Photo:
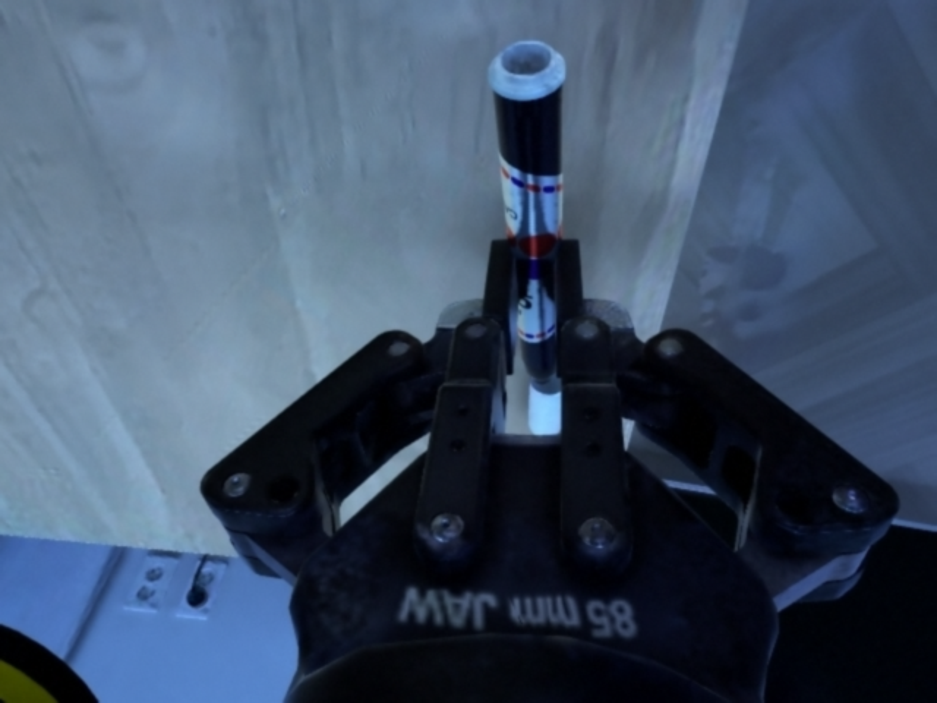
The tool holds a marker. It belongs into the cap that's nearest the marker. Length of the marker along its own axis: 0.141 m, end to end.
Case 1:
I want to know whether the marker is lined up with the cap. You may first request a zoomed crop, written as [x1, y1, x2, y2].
[470, 300, 620, 450]
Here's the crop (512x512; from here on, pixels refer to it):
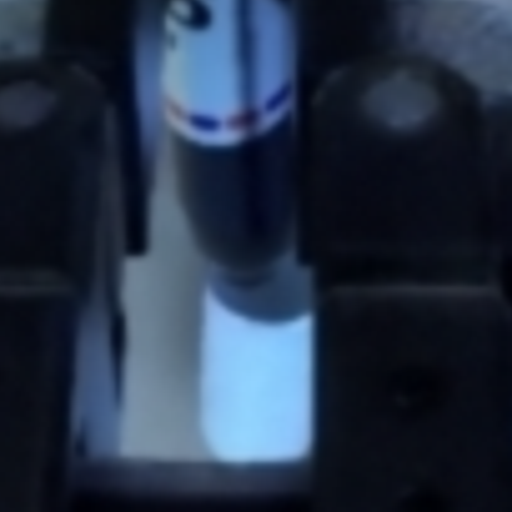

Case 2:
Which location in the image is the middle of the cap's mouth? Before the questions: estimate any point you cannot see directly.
(269, 277)

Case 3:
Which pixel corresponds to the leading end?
(247, 283)

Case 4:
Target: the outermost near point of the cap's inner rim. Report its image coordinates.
(265, 323)

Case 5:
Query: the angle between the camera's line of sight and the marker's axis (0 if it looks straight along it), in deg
28.7°

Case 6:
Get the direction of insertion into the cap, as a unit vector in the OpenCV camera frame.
[0.03, 0.71, 0.71]

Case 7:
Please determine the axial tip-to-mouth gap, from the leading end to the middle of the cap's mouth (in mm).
2 mm

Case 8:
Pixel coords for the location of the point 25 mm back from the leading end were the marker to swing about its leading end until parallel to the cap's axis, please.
(258, 123)

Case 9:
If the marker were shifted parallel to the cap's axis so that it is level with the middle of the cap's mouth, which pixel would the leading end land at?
(246, 293)

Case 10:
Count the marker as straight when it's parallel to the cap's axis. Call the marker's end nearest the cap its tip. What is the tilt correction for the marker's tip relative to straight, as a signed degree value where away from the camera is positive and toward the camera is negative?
-14.0°

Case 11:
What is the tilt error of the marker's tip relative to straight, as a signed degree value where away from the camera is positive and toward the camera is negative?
+14.0°

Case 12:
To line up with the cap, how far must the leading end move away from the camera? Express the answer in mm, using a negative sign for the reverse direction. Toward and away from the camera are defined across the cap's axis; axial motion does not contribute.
3

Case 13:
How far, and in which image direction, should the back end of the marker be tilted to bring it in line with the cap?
3.2° to the right
